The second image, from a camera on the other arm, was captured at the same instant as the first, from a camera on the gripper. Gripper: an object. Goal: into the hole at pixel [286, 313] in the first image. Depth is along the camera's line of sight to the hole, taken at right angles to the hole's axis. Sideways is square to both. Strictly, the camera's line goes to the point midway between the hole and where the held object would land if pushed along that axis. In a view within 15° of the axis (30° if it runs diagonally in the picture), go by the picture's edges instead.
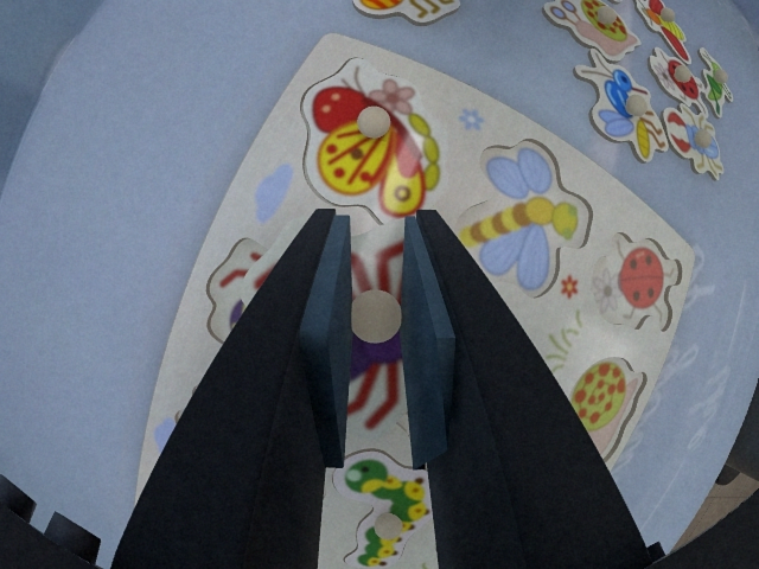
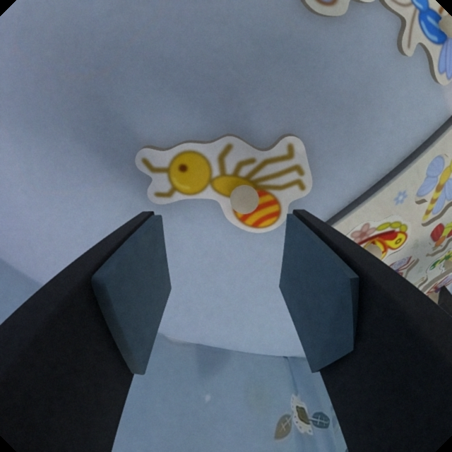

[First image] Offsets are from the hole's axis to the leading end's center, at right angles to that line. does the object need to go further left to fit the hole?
yes
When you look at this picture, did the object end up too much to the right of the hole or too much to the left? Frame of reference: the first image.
right
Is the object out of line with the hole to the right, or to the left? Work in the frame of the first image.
right
